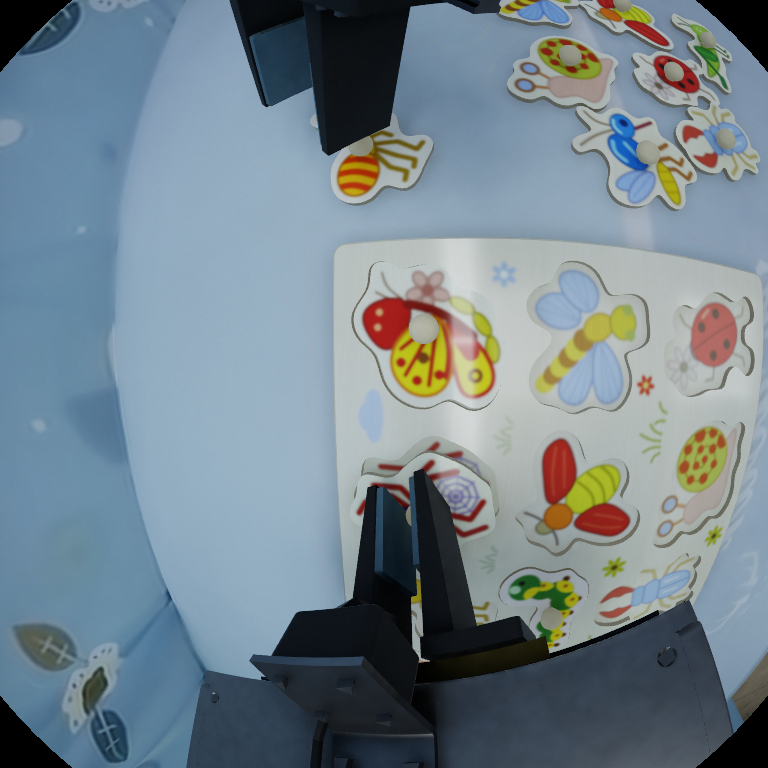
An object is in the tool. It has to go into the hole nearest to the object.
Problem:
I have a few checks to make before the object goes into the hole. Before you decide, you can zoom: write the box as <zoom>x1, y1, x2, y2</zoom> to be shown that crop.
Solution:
<zoom>330, 350, 570, 590</zoom>
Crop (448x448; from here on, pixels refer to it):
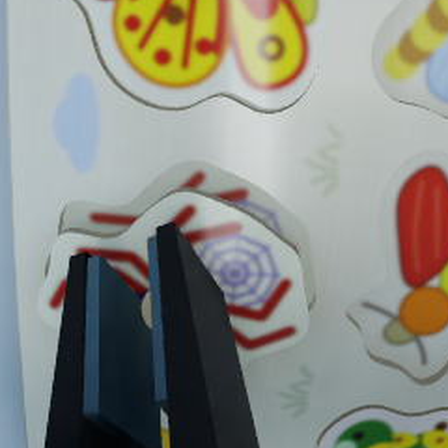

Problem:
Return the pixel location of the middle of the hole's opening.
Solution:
x=176, y=280

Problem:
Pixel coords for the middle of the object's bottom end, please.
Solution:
x=171, y=305

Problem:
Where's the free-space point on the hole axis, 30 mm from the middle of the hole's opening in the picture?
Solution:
x=153, y=344

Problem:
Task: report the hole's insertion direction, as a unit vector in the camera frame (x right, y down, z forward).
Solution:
[0.26, -0.13, 0.96]

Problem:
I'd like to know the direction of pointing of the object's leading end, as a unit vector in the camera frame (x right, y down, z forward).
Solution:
[0.24, -0.12, 0.96]

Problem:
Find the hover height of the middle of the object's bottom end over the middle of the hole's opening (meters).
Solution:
0.0020 m

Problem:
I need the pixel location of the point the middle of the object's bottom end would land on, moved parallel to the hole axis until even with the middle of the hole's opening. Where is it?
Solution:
x=172, y=301

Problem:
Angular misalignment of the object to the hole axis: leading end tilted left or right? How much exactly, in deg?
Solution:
left, 1°

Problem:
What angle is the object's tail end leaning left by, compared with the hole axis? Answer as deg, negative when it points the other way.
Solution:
-1

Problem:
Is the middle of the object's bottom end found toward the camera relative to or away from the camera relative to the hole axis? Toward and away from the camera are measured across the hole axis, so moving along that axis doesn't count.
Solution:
away

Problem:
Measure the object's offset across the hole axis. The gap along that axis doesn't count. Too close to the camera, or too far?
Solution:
Too far.

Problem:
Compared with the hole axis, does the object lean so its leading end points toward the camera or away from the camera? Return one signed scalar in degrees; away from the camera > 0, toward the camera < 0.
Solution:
1

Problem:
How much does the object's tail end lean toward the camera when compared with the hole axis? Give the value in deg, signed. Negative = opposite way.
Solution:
1
